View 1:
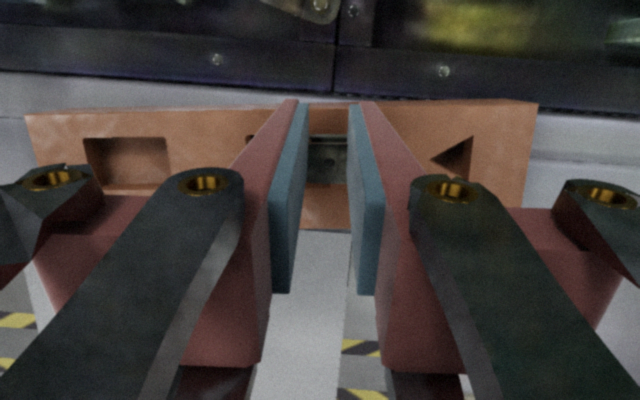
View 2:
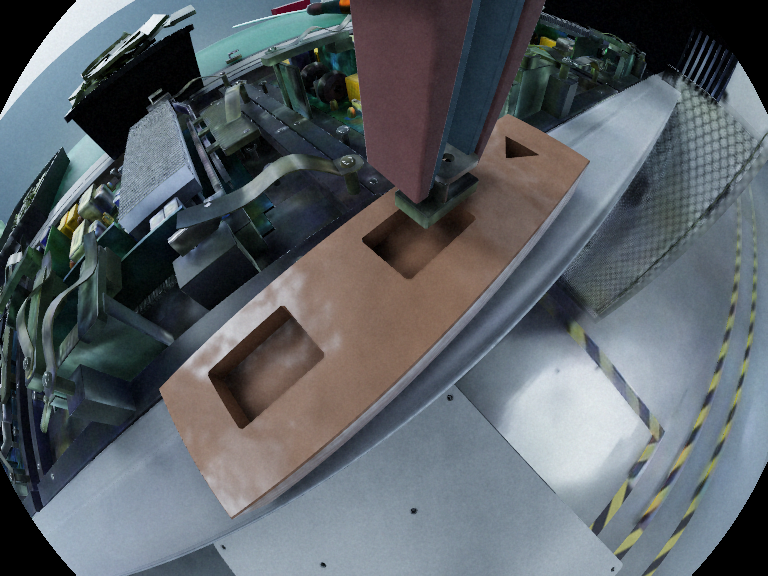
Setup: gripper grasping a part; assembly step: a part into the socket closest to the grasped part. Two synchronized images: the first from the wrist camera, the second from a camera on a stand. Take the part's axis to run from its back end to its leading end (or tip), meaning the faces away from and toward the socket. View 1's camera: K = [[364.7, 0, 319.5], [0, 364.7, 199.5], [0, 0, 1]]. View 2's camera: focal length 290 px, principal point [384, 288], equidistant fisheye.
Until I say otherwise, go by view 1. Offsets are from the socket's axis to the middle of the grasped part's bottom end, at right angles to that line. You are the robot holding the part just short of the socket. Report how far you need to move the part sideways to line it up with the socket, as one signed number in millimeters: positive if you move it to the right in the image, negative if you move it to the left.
-10.9 mm
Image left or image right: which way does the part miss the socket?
Image right
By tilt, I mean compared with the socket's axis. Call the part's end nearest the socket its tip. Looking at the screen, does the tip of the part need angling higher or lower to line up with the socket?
Lower
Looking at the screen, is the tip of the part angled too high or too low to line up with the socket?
Too high
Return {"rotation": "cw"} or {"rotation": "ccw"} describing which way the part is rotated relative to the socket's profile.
{"rotation": "cw"}
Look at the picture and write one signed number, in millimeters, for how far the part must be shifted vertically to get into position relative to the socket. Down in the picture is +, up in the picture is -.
+3.6 mm
